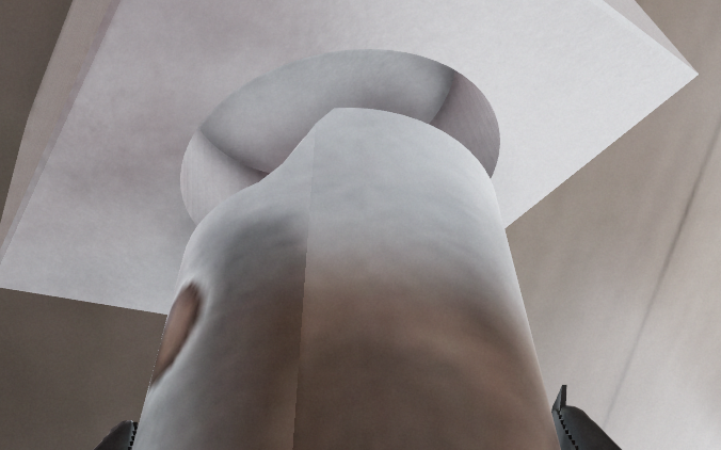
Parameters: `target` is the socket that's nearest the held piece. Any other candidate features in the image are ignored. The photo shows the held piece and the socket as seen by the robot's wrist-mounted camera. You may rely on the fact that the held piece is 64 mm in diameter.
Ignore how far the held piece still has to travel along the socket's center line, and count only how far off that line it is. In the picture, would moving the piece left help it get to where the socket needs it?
No

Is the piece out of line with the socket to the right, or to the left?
left

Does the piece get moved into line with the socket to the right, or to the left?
right

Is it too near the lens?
No

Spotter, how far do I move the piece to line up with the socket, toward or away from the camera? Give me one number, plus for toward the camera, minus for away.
+7.2 mm

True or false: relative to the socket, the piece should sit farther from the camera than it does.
False

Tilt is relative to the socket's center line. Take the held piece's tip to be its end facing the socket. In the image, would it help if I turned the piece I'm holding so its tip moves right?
No

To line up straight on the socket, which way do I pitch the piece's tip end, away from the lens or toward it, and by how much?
Toward the lens, 8°

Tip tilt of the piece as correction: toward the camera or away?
As correction, the tip should be tilted 8° toward the camera.

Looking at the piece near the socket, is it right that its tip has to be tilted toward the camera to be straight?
Yes
